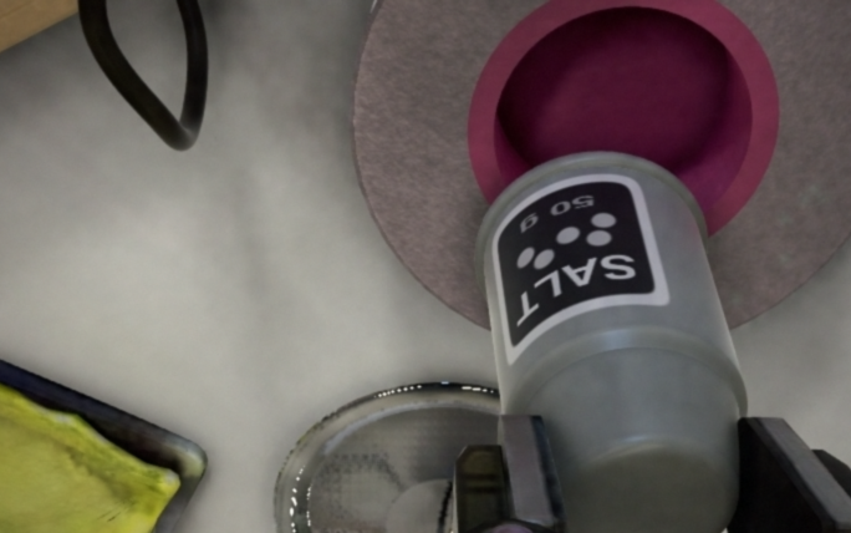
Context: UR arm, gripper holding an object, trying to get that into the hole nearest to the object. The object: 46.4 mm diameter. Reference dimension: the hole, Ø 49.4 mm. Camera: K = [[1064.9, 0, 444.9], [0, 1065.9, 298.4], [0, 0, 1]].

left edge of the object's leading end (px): (478, 272)
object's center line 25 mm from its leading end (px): (605, 324)
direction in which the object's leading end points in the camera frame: [-0.01, -0.59, 0.81]
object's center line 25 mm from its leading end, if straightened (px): (599, 316)
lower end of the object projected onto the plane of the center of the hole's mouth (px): (587, 240)
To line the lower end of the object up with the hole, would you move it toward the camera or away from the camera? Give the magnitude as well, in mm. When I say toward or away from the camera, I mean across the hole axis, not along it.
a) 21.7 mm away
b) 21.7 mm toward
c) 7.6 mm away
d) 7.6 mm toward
b
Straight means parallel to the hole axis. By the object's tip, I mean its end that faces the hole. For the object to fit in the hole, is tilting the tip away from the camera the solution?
Yes
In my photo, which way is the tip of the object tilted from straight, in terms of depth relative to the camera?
Toward the camera
